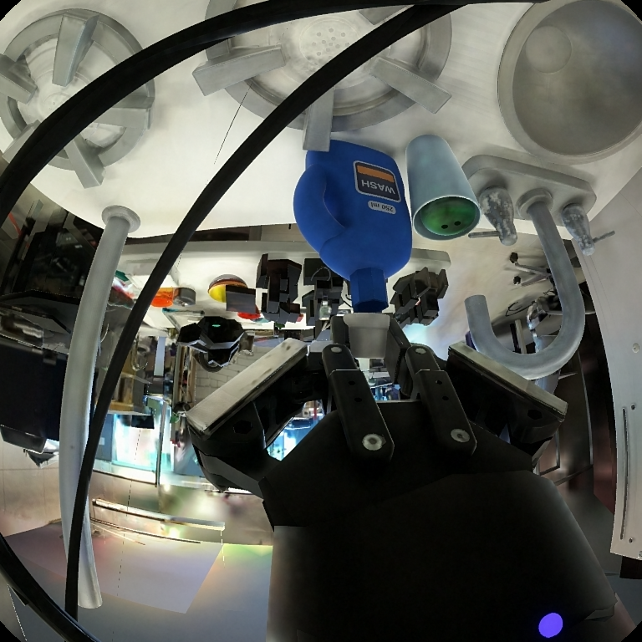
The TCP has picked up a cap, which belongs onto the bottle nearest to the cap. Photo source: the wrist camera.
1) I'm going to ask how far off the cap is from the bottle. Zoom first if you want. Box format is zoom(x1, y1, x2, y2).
zoom(330, 280, 430, 380)
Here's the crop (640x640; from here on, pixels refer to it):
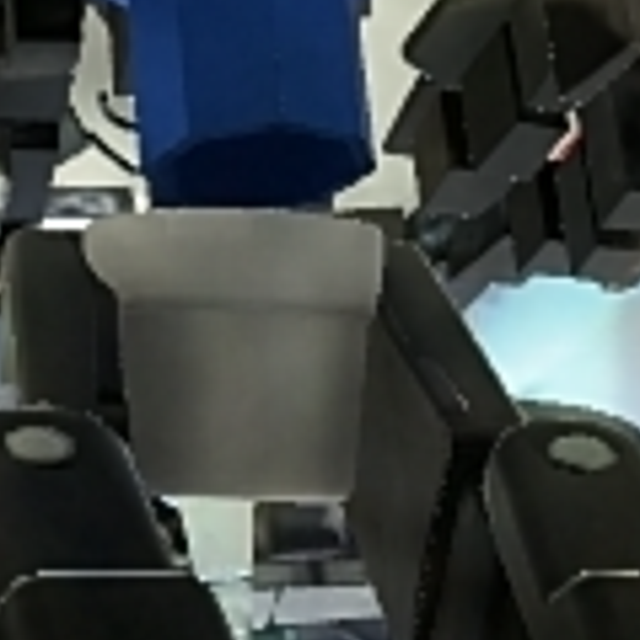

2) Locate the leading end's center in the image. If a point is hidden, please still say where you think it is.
(233, 228)

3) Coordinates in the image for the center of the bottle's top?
(259, 170)

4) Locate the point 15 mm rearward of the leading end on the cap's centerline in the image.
(228, 404)

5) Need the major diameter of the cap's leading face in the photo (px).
299

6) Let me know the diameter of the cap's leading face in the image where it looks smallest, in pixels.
39

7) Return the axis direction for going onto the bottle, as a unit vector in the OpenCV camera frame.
[-0.02, -0.94, 0.34]

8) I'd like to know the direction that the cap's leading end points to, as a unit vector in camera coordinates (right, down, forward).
[0.04, -0.99, 0.11]

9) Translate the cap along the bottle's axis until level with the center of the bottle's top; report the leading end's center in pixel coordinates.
(230, 191)

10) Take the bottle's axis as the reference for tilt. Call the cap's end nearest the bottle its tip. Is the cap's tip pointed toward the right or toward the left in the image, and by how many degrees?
Toward the right, 6°

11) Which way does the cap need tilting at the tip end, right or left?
Left

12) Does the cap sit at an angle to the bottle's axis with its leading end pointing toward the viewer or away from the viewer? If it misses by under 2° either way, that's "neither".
Toward

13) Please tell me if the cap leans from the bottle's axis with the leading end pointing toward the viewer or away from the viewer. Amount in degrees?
13° toward

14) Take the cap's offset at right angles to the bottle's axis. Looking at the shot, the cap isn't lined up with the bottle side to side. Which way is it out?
Left

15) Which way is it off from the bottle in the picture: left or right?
Left

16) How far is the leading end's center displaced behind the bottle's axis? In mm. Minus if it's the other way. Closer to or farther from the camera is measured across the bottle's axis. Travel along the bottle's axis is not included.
+4
